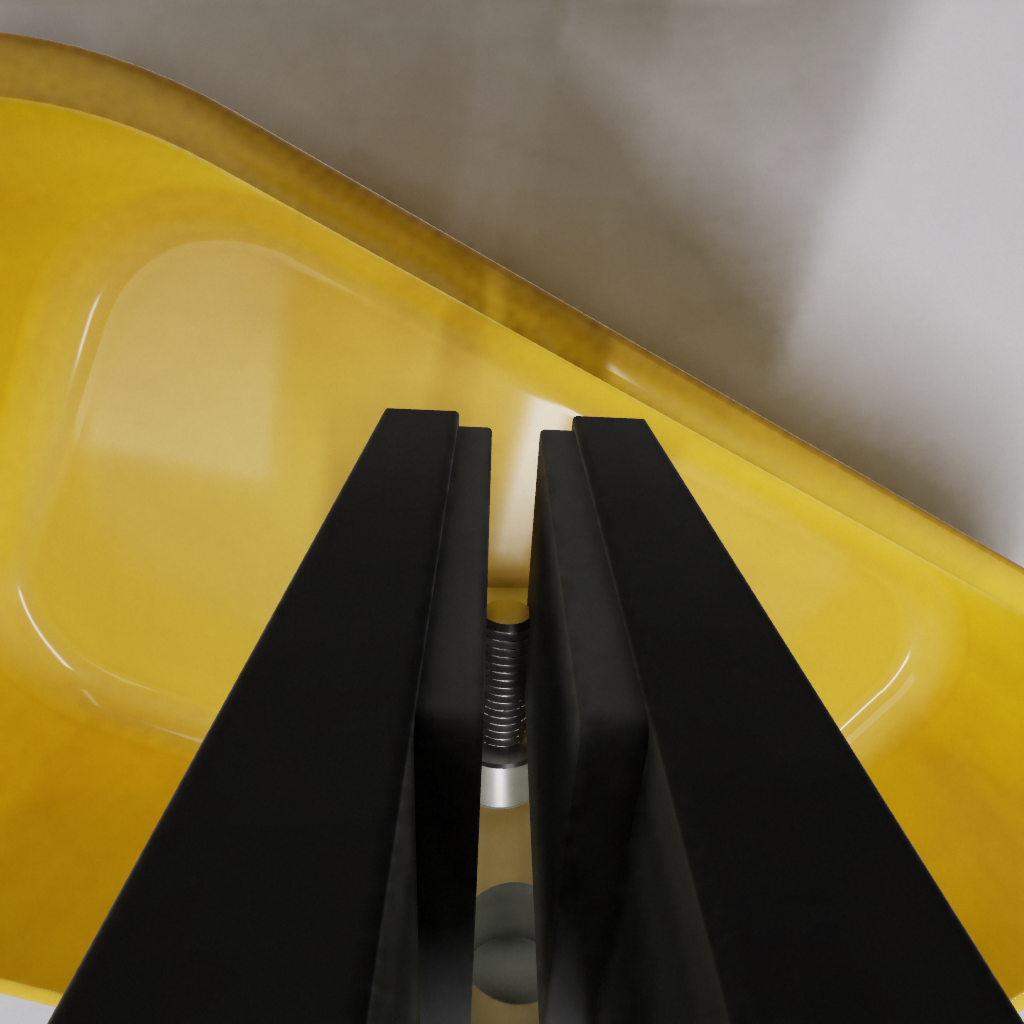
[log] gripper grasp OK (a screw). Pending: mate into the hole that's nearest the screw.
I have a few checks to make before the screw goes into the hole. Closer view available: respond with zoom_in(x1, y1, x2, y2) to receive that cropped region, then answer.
zoom_in(130, 464, 690, 1024)
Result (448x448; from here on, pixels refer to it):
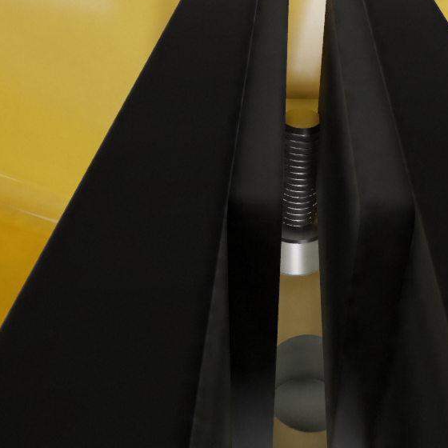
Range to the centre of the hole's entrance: 10.5 cm
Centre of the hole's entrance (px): (309, 379)
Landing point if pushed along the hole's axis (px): (287, 383)
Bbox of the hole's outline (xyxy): [261, 334, 357, 432]
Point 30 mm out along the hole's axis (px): (321, 247)
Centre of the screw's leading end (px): (294, 251)
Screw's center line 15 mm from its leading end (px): (299, 158)
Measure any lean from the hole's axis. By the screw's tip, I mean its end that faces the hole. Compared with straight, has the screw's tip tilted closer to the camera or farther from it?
Closer to the camera.
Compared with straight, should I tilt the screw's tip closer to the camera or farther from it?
Farther from the camera.
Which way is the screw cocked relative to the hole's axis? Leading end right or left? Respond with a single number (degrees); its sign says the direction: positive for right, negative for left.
0
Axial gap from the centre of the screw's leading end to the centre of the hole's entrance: 29.9 mm
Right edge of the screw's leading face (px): (329, 253)
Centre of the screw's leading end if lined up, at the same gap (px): (321, 248)
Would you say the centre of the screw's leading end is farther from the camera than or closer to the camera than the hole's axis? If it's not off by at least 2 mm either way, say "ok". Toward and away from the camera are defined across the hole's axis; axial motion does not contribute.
ok
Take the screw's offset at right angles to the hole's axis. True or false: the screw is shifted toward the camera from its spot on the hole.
True
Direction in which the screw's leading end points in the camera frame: [-0.05, 0.92, 0.38]
